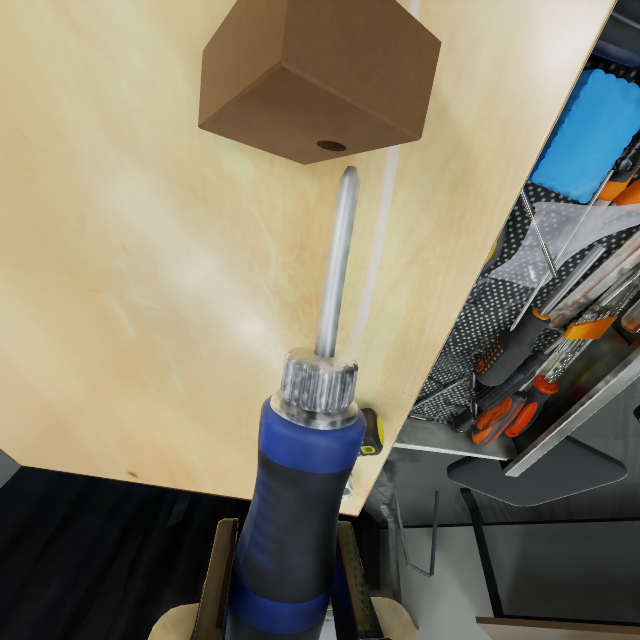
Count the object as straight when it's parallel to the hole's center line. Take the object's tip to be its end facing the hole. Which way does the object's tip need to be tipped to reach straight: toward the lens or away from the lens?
Toward the lens, by 5°.
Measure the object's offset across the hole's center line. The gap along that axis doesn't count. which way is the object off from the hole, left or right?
right
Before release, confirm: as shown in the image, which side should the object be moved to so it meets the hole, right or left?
Left
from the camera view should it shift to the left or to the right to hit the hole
to the left
